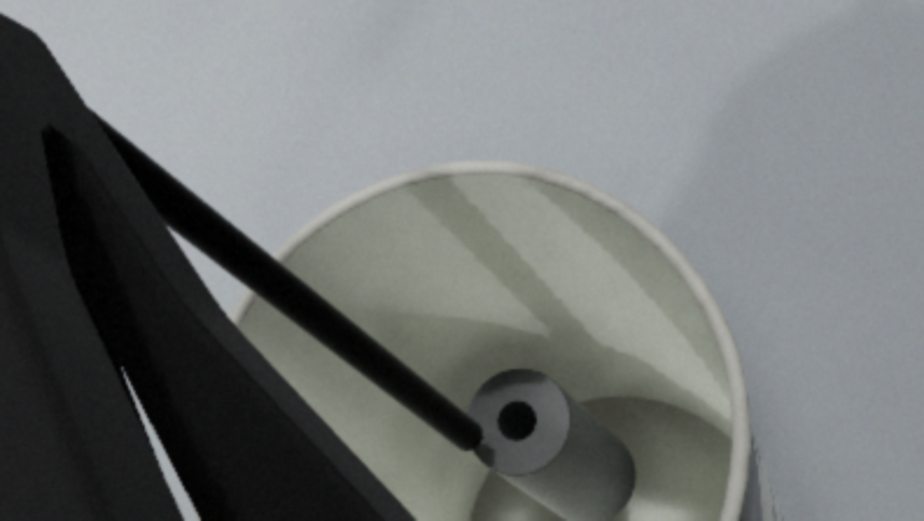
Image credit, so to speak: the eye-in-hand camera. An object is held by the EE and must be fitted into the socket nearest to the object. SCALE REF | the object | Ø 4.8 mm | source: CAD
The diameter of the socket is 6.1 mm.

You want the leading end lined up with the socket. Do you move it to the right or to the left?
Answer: right
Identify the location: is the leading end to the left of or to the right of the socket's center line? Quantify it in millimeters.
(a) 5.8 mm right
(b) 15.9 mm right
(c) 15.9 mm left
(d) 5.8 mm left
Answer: d
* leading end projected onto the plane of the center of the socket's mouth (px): (482, 445)
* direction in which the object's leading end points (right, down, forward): [0.53, 0.48, 0.70]
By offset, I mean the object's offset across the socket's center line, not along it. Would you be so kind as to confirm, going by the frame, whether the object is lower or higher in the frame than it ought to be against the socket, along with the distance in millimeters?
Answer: Lower, 3.0 mm
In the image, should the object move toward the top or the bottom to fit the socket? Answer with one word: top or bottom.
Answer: top
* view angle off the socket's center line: 24.3°
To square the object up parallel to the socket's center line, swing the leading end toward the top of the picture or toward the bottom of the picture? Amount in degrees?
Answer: 4.1° up
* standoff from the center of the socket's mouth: 6.3 mm
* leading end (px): (467, 435)
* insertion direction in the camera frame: [0.50, 0.43, 0.75]
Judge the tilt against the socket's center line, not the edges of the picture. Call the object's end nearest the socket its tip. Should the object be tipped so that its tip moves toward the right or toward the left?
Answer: Its tip should move toward the left.
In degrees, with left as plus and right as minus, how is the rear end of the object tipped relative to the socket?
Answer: +2.1°
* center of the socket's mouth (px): (516, 420)
